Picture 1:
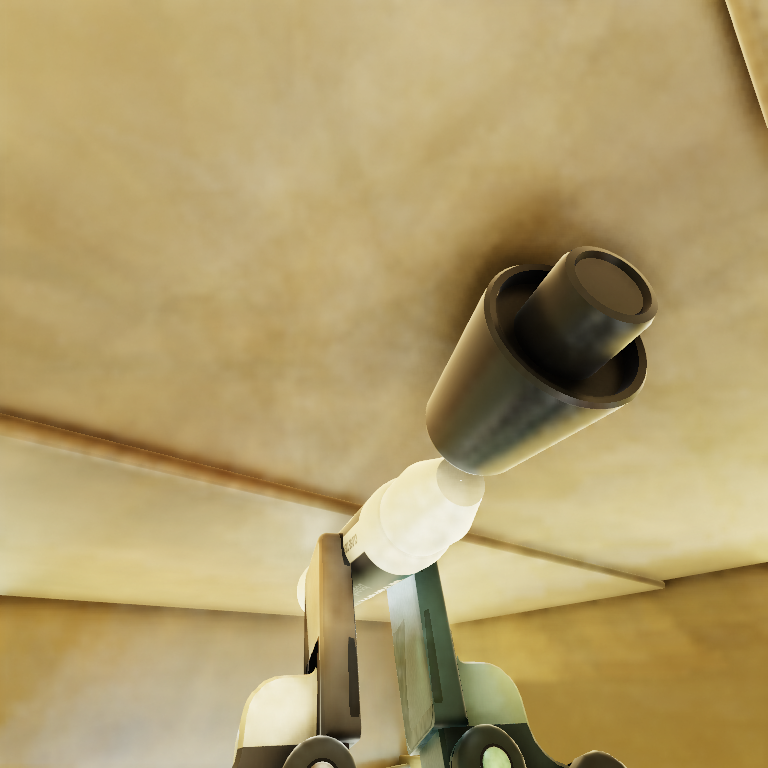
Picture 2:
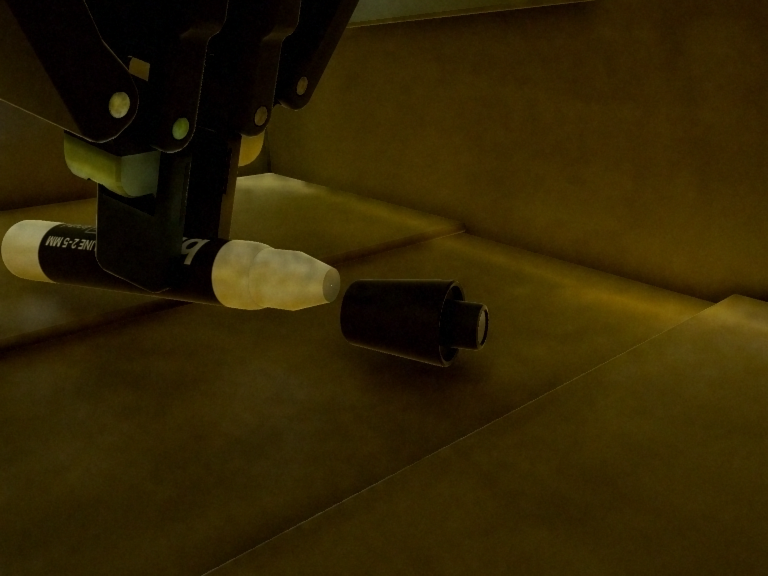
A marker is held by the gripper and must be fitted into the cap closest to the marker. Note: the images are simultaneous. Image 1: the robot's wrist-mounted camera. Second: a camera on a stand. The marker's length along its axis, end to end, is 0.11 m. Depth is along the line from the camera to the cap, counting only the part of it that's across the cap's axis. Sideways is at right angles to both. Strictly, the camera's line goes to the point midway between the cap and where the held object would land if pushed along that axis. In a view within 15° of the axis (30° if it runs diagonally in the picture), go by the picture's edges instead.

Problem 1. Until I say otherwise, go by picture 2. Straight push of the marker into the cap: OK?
No. Shift the marker 6 mm down in the image and 2 mm away from the camera. Then push it straight in.
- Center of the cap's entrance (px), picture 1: (473, 426)
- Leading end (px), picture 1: (460, 480)
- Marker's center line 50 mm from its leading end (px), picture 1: (370, 552)
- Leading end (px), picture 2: (331, 285)
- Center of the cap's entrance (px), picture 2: (356, 311)
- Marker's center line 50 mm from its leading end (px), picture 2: (172, 266)
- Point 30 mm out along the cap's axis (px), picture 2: (250, 298)
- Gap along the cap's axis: 6 mm
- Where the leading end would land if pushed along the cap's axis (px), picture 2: (355, 287)
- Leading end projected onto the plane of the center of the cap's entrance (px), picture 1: (478, 464)
